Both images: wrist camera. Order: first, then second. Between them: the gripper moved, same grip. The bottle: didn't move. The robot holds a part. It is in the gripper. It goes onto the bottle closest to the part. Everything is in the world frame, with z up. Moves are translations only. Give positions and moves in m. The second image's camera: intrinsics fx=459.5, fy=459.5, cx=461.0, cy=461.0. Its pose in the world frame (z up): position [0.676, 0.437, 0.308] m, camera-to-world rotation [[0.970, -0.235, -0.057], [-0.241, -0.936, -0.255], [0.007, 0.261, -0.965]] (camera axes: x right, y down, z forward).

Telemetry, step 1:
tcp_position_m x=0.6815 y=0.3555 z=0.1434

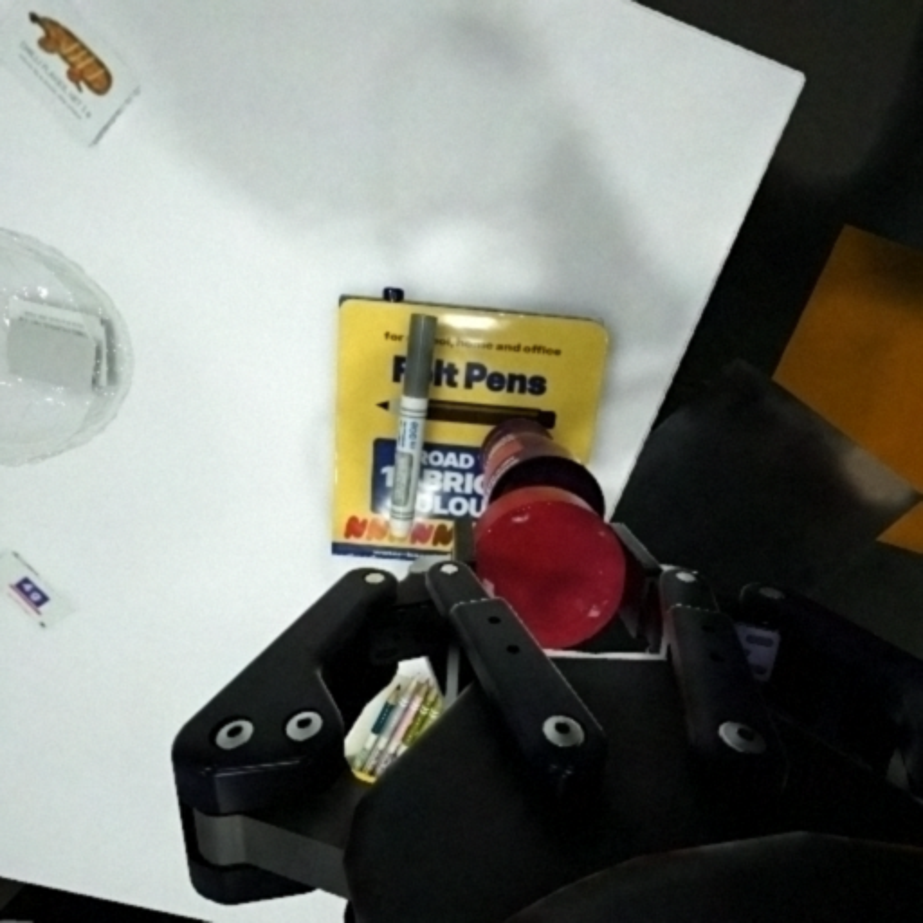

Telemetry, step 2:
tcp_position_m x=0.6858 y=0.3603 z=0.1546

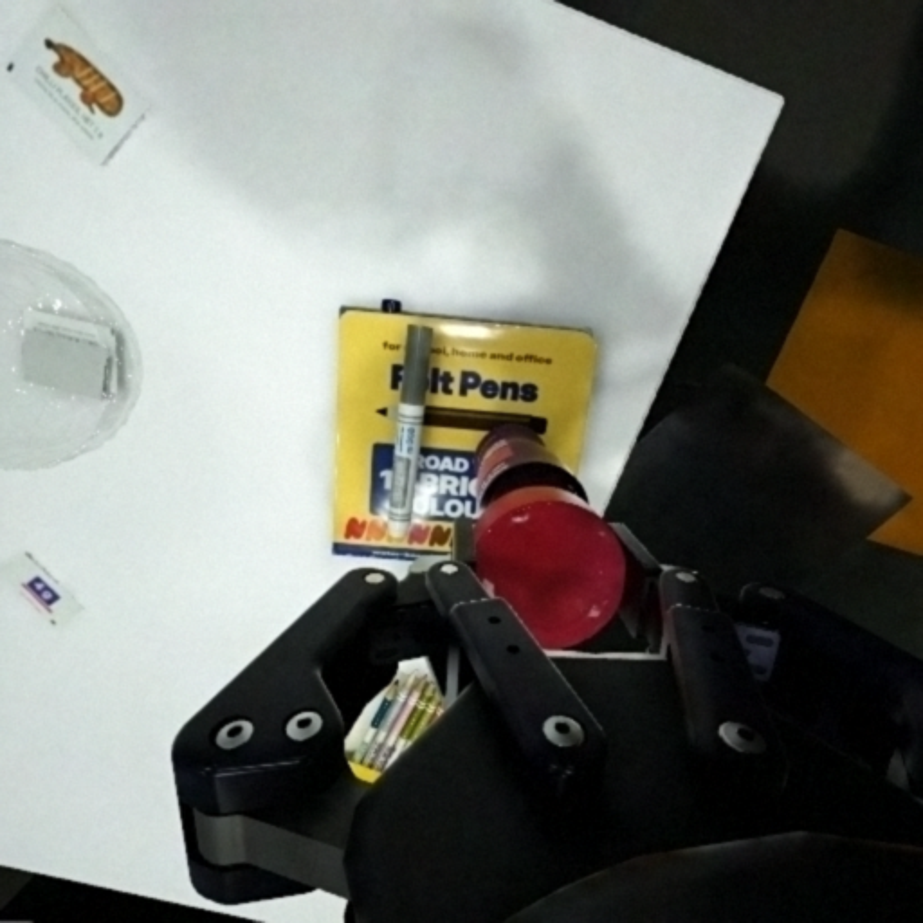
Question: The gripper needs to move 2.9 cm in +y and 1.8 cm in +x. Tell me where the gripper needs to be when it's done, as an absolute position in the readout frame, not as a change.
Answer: x=0.7038 y=0.3893 z=0.1546
